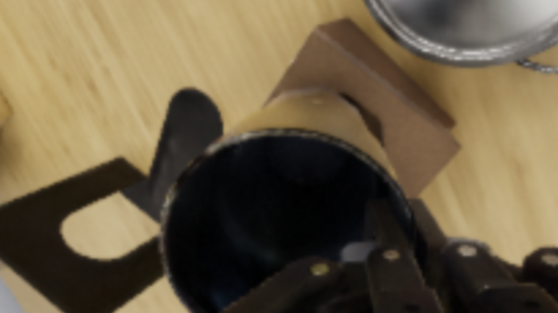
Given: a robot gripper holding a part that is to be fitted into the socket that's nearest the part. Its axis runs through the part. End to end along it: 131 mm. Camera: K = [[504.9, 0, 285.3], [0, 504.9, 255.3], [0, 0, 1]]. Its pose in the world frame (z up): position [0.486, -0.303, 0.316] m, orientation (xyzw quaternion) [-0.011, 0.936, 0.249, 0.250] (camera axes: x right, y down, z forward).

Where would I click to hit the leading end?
(311, 137)

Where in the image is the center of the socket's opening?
(329, 151)

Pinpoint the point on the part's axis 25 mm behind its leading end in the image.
(308, 152)

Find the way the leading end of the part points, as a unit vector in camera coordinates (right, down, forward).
[0.10, -0.48, 0.87]

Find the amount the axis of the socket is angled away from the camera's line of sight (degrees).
17

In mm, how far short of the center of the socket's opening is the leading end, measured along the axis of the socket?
Unclear from this far: about 0 to 23 mm. A closer look would settle it.

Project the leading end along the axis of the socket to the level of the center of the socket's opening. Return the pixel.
(312, 135)

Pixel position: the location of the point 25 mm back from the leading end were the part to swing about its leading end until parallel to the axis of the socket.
(309, 152)

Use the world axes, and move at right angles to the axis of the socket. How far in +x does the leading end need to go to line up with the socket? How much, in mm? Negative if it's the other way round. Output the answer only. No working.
-7.9

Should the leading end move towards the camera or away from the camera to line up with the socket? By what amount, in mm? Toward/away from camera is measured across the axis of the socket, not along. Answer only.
7.4 mm away

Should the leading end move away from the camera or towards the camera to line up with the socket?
away

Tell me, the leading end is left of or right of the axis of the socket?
left

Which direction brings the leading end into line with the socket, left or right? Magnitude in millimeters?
10.1 mm right

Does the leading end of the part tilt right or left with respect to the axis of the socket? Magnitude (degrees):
1° right

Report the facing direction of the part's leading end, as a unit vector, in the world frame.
[0.38, 0.00, -0.92]

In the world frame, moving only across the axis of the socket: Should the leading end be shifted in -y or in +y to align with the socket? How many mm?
9.2 mm +y

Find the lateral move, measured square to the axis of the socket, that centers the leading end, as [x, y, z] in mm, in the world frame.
[-7.9, 9.2, -3.4]
